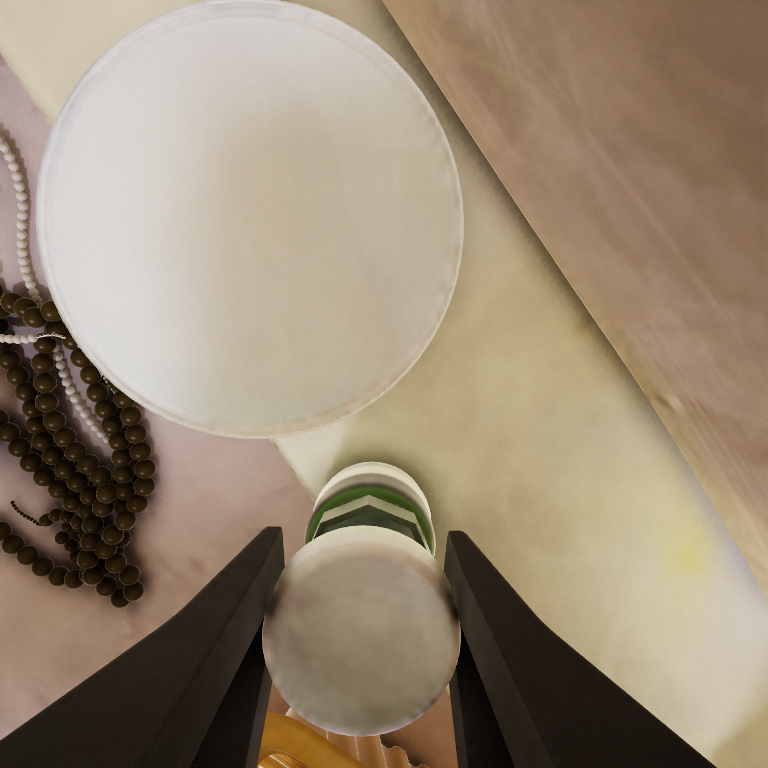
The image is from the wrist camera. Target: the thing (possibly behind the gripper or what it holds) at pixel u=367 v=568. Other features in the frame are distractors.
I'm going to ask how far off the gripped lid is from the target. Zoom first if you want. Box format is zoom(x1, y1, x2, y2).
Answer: zoom(220, 410, 530, 720)
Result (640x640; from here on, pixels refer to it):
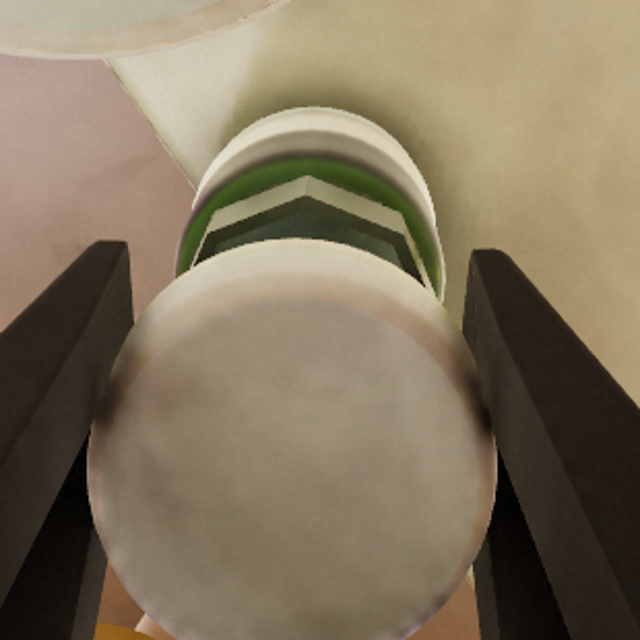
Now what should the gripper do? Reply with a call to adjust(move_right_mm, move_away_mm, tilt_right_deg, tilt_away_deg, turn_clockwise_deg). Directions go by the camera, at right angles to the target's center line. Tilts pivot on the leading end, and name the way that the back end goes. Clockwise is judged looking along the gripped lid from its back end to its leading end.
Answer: adjust(0.2, -0.4, -1, 4, 0)
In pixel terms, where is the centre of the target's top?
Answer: [305, 327]
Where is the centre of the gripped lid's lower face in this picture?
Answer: [295, 425]
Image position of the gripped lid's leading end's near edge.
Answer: [310, 237]
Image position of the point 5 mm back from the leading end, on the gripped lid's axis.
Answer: [293, 455]
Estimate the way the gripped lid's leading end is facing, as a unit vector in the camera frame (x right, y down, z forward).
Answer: [-0.01, -0.07, 1.00]
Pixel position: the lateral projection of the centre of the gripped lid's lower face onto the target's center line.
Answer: [297, 421]
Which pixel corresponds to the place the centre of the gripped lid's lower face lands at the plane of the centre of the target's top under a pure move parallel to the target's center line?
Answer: [303, 330]
